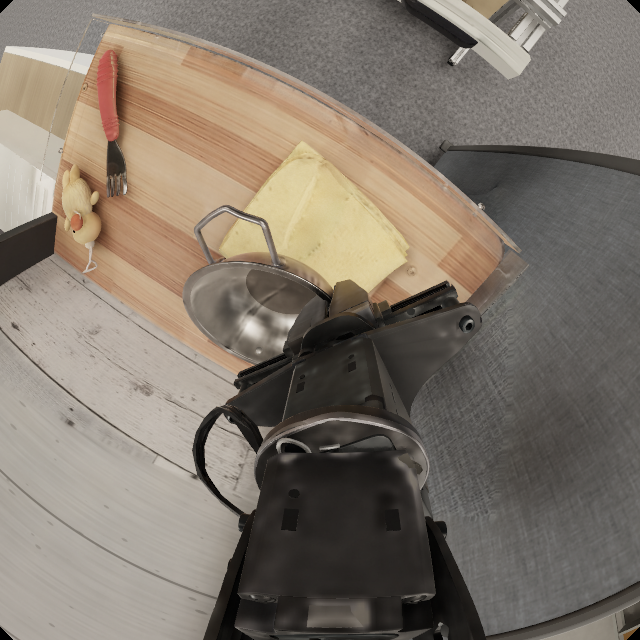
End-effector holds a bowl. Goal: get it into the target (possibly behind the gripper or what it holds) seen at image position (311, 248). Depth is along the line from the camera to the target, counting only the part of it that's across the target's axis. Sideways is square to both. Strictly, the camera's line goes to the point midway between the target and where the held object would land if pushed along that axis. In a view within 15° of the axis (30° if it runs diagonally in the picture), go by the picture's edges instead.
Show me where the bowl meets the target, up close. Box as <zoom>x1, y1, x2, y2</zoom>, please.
<zoom>80, 140, 420, 480</zoom>
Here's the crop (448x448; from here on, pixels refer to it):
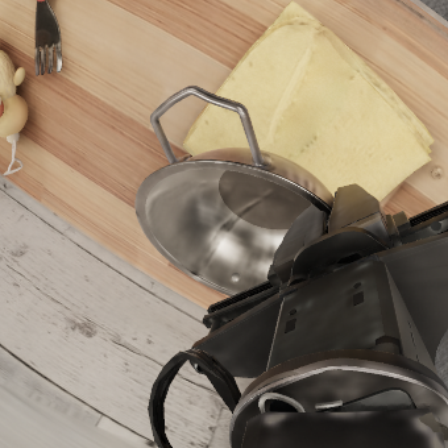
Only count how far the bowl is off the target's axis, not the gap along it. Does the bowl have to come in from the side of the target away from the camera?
Yes
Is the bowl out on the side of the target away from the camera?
Yes
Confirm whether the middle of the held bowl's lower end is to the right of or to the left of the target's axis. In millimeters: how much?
Left, 5.9 mm
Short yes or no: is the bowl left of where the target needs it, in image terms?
Yes
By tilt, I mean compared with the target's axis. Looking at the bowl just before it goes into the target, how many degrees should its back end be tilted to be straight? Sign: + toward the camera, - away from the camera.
+21.4°
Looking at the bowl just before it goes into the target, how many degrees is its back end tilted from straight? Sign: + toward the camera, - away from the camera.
-21.4°
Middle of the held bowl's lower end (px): (264, 196)
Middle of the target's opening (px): (305, 142)
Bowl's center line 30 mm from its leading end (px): (244, 248)
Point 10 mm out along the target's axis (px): (302, 148)
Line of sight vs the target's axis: 19.5°
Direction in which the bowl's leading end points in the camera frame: [0.20, -0.78, 0.59]
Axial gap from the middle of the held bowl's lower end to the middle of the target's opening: 46.1 mm
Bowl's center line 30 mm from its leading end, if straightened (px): (246, 228)
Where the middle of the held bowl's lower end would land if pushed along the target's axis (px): (283, 161)
